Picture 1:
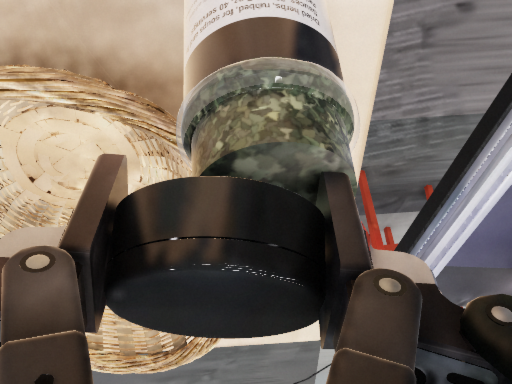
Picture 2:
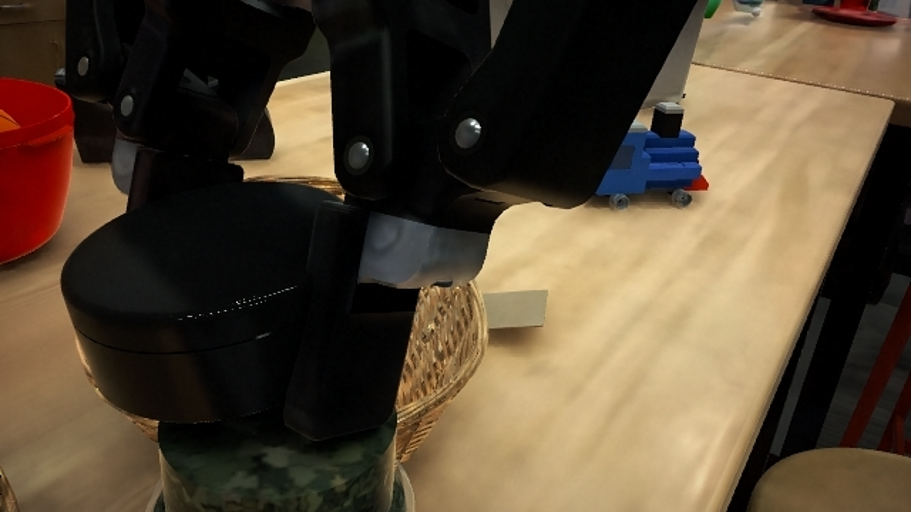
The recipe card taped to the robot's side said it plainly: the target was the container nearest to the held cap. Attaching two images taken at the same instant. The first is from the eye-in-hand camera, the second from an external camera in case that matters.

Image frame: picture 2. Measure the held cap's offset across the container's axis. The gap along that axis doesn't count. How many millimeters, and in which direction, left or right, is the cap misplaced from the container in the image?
7 mm, left
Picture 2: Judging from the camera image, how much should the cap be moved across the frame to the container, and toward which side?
7 mm toward the right
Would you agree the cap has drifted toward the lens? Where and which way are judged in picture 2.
No
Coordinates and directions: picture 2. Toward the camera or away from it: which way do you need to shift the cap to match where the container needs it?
Toward
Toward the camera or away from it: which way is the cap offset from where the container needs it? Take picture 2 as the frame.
Away
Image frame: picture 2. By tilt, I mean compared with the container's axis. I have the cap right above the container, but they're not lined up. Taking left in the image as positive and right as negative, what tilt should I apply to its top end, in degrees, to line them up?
-9°
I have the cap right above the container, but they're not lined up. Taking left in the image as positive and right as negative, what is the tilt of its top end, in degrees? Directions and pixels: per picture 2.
9°
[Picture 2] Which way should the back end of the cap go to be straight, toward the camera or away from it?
Away from the camera, by 2°.
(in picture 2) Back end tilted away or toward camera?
toward
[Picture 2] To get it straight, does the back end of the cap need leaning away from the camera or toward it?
Away from the camera
